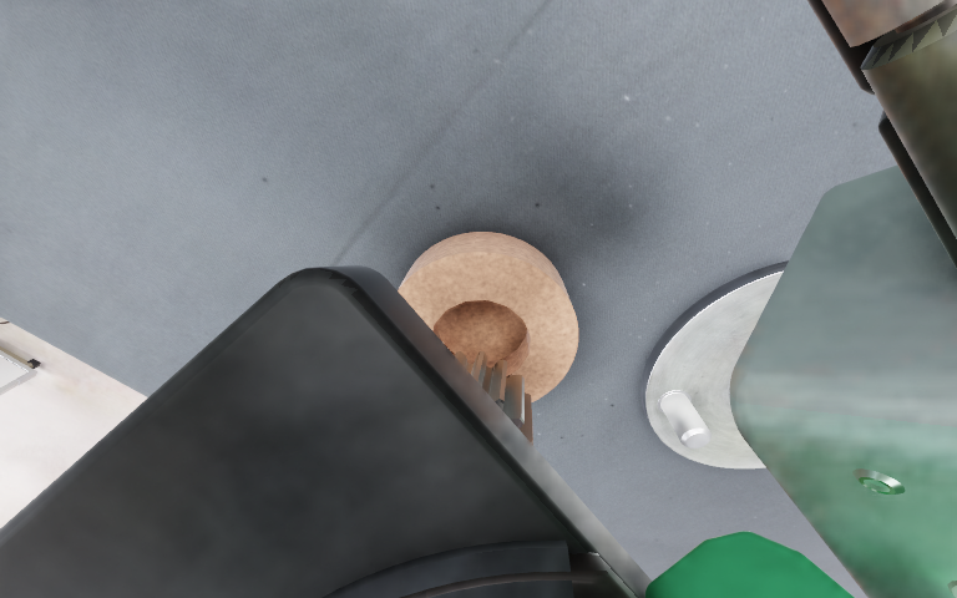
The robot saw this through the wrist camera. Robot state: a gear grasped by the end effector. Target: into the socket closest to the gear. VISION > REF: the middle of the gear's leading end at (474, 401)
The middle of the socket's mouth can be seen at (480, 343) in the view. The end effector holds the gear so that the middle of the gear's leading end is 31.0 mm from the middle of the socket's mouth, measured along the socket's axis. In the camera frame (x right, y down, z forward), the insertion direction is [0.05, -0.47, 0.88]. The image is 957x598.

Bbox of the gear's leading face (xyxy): [420, 350, 531, 448]
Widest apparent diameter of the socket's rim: 99 px
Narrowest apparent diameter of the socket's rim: 81 px
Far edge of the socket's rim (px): (477, 381)
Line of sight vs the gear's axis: 35°
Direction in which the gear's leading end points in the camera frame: [0.12, -0.29, 0.95]
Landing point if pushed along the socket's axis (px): (478, 351)

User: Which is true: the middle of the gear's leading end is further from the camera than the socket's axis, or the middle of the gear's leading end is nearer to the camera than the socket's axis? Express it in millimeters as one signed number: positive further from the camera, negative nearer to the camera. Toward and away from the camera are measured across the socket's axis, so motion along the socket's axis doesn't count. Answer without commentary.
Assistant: 4.3

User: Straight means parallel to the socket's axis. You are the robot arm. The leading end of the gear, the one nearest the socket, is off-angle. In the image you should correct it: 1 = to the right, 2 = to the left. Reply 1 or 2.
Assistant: 2

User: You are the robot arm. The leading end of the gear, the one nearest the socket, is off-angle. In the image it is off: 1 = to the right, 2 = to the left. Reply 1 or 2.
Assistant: 1

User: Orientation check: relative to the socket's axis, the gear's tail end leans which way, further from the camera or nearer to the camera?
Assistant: Nearer

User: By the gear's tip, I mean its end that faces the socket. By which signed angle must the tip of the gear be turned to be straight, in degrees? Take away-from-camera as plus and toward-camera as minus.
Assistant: -10°

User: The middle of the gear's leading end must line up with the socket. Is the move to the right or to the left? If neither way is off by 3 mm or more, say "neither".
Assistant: neither
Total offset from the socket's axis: 4.3 mm
